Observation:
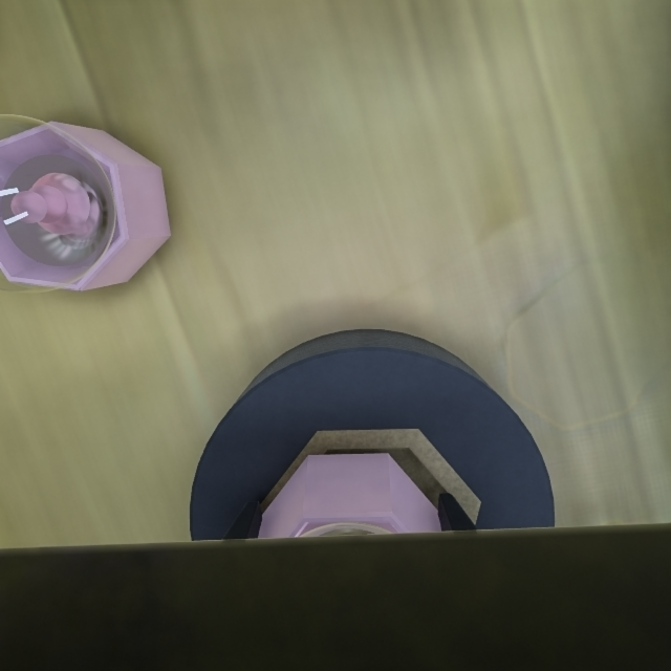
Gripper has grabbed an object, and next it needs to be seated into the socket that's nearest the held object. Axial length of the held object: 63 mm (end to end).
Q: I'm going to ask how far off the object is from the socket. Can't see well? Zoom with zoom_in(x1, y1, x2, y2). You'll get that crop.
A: zoom_in(200, 281, 590, 671)
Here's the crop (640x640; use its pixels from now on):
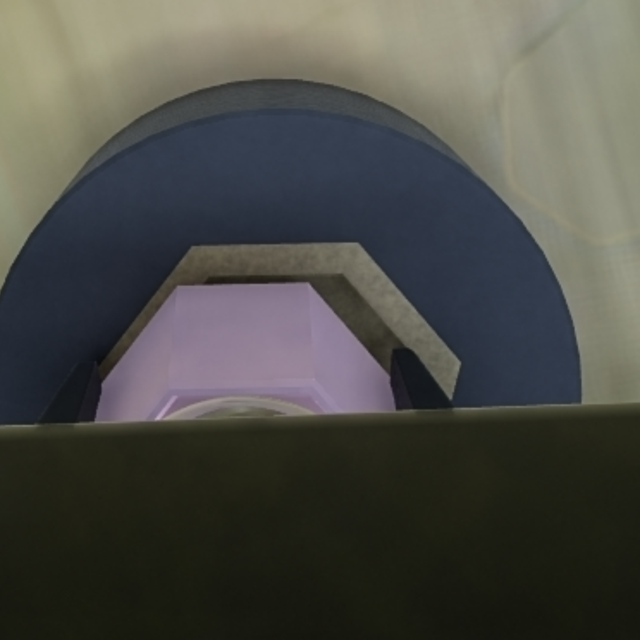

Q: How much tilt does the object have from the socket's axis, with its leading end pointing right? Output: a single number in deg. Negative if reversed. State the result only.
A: -1

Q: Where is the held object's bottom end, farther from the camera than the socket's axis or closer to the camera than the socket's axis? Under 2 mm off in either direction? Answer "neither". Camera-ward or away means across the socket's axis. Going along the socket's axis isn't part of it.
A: neither

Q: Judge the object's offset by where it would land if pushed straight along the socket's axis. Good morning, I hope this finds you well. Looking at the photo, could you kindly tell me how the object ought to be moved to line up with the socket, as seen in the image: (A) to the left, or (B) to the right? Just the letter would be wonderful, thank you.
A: B

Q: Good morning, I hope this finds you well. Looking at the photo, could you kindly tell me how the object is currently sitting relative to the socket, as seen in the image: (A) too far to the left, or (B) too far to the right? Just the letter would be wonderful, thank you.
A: A
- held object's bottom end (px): x=246, y=409
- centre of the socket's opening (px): x=278, y=404
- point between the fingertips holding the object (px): x=245, y=378
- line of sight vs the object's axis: 28°
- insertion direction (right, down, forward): [0.03, -0.16, 0.99]
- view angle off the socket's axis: 28°
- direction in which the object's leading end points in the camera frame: [0.02, -0.14, 0.99]
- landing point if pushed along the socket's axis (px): x=246, y=406
